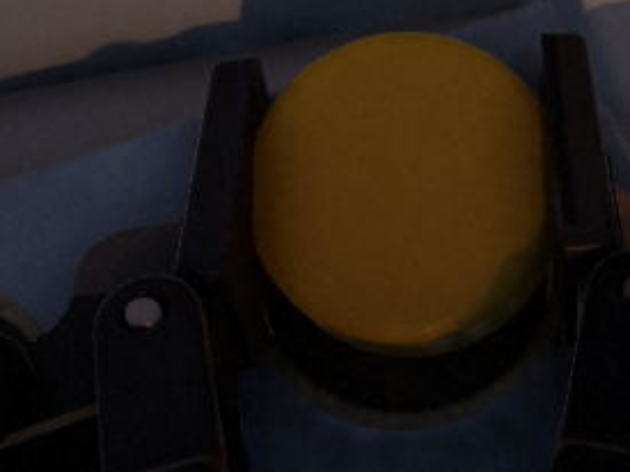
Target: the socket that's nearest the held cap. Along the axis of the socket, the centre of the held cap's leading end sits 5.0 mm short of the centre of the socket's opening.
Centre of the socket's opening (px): [404, 258]
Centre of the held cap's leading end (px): [412, 207]
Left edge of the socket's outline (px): [255, 267]
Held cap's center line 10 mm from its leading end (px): [406, 188]
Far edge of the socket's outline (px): [397, 122]
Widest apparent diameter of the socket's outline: 297 px
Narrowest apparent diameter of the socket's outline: 288 px
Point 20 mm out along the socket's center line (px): [401, 212]
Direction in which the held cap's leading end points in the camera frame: [0.08, 0.39, 0.92]
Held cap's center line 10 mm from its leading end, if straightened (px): [411, 181]
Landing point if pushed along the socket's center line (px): [412, 218]
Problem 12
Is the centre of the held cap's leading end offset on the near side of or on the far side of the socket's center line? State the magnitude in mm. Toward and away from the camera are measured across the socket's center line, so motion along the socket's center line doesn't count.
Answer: Far side, 5.9 mm
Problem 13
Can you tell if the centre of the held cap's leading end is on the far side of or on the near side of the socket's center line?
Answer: Far side
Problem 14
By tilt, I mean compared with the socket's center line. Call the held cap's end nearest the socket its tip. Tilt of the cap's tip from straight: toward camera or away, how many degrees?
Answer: Away, 5.3°
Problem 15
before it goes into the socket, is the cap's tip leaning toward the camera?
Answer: no
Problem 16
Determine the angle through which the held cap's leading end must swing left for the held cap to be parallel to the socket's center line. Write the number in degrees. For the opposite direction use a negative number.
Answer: 4.2
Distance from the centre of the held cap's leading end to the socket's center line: 6.1 mm
